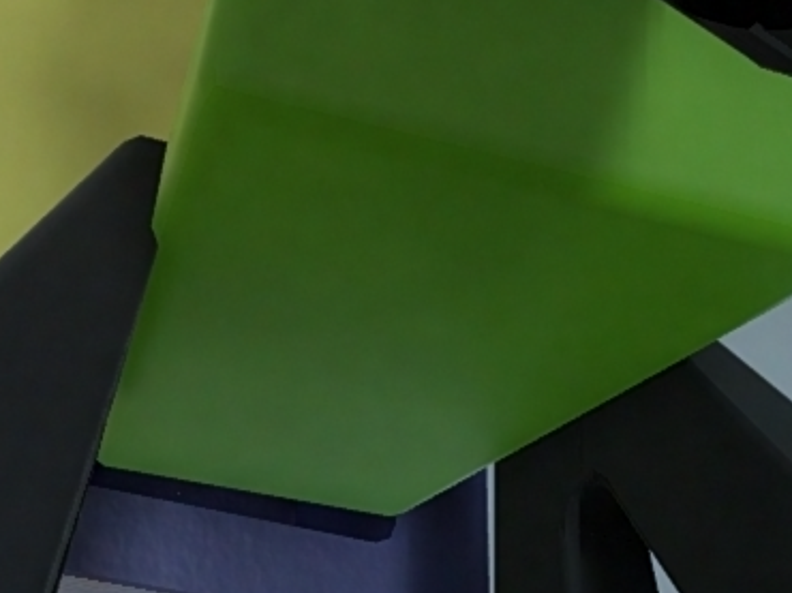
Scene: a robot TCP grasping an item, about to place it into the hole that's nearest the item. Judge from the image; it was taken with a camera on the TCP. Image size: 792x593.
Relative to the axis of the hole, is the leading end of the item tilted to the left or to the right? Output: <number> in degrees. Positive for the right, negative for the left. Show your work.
Leading end at [258, 409]
50 mm back along its center line: [478, 128]
If it were straight, that would be at [526, 130]
The difference has a component of 49.6 px to the left
At about 17.93 px/mm, that's 49.6 / 17.93 = 2.8 mm
Its back end leans asin(2.8 / 50) = 3° that way, so its leading end points to the right
So: 3
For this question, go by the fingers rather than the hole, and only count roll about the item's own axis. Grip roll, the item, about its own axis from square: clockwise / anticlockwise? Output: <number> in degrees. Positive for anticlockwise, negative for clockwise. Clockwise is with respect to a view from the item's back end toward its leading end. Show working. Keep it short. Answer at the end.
Across its leading end, its midline runs from [105, 380] to [403, 437]
Square in the fingers, that would run from [105, 377] to [403, 439]
So it's rolled about 1° anticlockwise
So: 1
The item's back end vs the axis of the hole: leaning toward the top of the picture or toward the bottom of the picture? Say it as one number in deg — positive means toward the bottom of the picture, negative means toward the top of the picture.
0
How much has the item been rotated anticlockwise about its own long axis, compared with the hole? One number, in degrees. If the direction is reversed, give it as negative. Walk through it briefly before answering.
Across its leading end, its midline runs from [105, 380] to [403, 437]
Matched to the hole, that would run from [105, 378] to [403, 439]
So it's rolled about 1° anticlockwise
So: 1
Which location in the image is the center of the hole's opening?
[250, 419]
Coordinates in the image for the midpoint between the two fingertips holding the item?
[349, 253]
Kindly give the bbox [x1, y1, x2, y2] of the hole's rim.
[66, 300, 401, 546]
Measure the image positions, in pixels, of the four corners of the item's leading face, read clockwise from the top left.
[123, 304], [405, 361], [401, 521], [84, 465]
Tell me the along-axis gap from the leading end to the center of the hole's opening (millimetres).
3.4 mm
